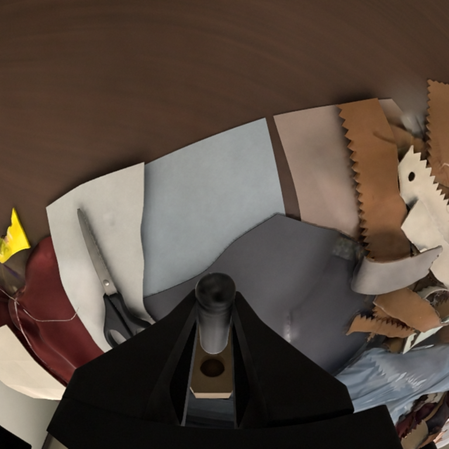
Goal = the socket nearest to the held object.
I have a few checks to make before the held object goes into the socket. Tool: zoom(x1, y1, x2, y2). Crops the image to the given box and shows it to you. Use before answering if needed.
zoom(170, 270, 280, 380)
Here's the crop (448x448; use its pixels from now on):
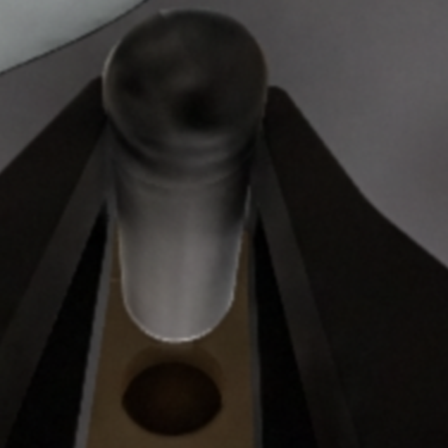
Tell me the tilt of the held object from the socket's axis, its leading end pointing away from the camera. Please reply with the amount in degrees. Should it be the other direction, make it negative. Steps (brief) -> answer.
If it were straight, the held object would be seen about 21° from end-on
It's seen about 25° from end-on
Its tail end leans 25 - 21 = 4° farther from the camera, so its leading end points closer to the camera
Answer: -4
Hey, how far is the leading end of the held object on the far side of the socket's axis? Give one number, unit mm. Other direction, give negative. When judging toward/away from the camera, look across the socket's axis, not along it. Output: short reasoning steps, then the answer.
Leading end at (176, 303), socket at (172, 387)
Gap along the axis ≈ 31.5 mm
Pushed straight in, it lands at (173, 363)
Its miss has a component of 24.1 px farther from the camera
Scale that way ≈ 5.09 px/mm
Offset = 24.1 / 5.09 = 4.7 mm
Answer: 4.7
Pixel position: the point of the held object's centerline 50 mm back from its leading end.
(180, 113)
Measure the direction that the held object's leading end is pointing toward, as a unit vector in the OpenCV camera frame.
[-0.05, 0.81, 0.58]
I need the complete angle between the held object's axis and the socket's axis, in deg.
4 degrees
